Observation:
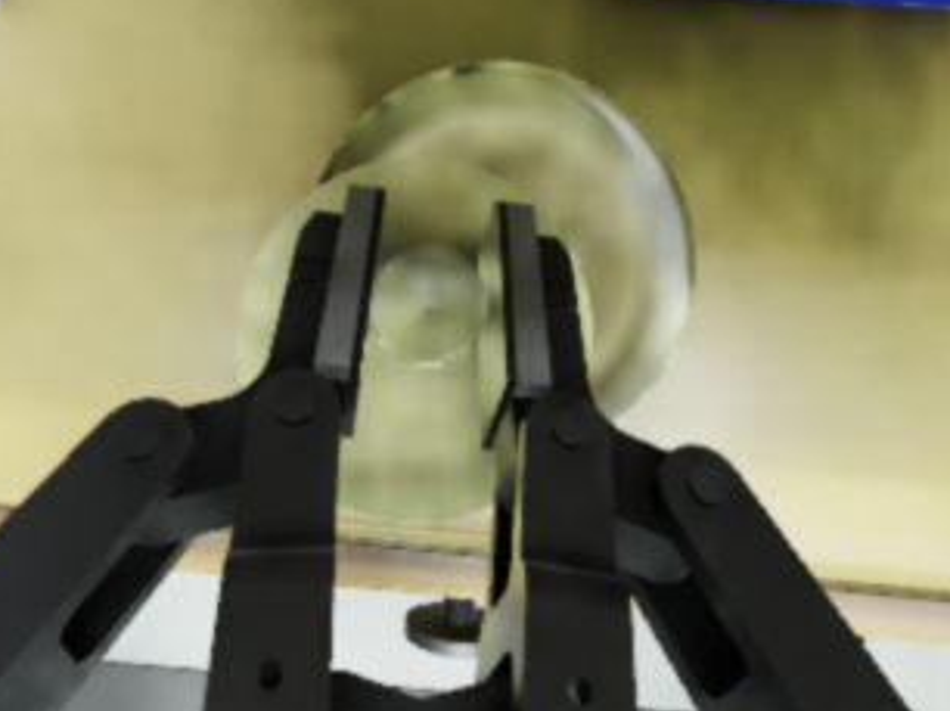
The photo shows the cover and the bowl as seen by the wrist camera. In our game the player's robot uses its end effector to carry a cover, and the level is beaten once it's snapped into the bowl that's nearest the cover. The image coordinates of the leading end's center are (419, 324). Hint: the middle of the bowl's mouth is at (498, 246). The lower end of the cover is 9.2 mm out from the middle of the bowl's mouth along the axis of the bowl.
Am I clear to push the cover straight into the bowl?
Not yet. Swing the cover's back end 3.5° left and 7.4° down in the image, pivoting on its leading end. Shift the cover 18.0 mm right and 17.4 mm up in the image. Then guide it straight in.

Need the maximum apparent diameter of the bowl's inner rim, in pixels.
370 px

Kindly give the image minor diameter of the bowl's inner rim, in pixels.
359 px

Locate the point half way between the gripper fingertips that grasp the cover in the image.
(433, 254)

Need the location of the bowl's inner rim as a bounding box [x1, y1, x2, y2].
[317, 73, 679, 440]

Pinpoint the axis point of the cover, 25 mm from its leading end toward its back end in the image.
(427, 306)

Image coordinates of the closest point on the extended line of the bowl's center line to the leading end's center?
(503, 242)

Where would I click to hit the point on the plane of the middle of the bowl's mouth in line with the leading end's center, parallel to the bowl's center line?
(419, 324)
